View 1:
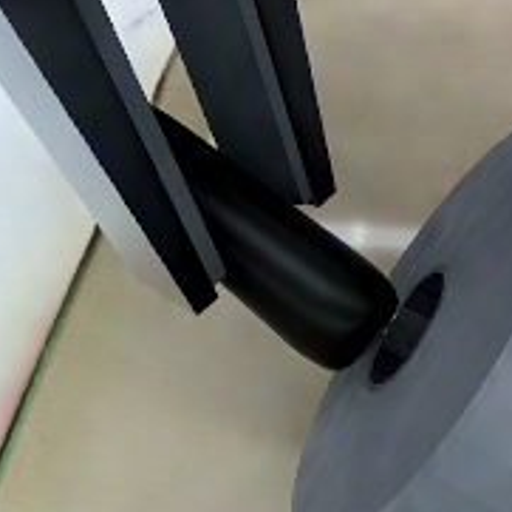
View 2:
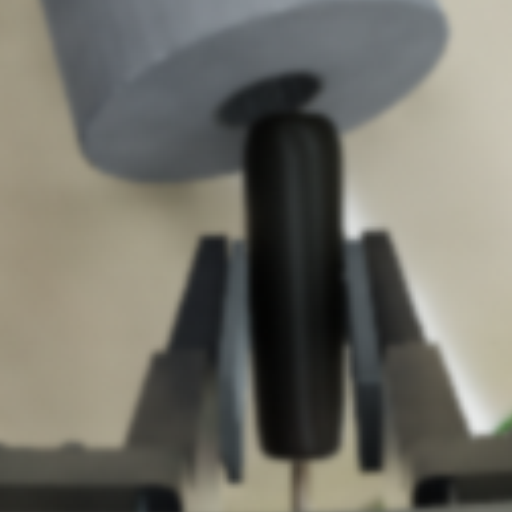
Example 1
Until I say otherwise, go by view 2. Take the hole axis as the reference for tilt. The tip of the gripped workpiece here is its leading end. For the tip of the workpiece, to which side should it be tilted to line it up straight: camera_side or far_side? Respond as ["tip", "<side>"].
["tip", "far_side"]

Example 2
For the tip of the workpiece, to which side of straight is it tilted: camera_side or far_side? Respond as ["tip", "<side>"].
["tip", "camera_side"]

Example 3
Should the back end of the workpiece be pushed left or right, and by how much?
Right, 18°

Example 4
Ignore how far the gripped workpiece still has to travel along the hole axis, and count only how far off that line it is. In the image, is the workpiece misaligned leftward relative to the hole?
No

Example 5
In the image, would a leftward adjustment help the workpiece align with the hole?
Yes

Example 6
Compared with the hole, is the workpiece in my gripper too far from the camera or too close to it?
It's too far from the camera.
